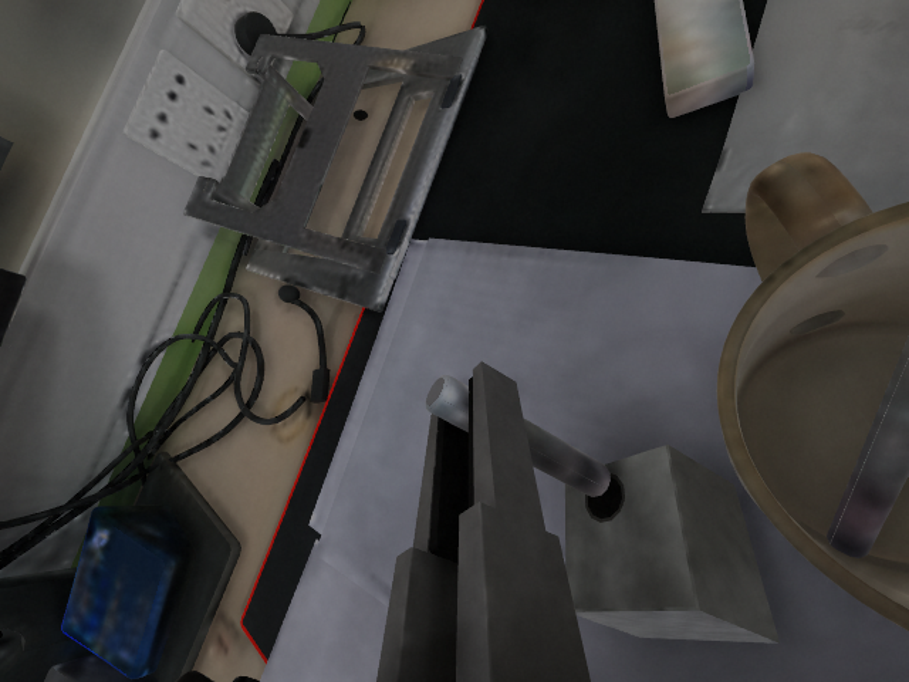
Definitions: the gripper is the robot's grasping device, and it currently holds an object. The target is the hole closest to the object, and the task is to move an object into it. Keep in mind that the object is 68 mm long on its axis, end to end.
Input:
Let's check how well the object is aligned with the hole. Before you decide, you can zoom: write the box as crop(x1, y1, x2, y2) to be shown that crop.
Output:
crop(490, 400, 670, 580)
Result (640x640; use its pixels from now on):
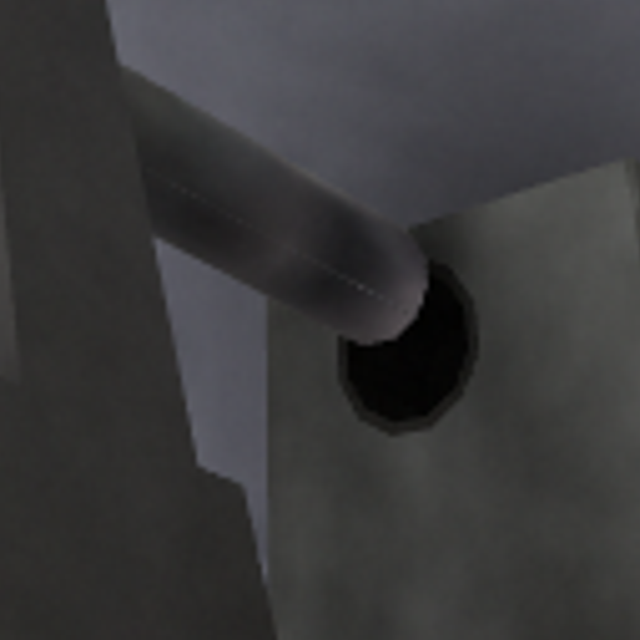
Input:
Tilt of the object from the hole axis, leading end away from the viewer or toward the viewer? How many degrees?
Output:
0°
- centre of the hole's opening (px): (404,343)
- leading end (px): (382,286)
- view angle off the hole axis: 44°
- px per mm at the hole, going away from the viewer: 8.4
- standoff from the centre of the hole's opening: 5.3 mm
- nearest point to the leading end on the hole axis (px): (366,324)
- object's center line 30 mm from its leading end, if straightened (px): (146,164)
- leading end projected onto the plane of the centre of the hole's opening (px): (420,306)
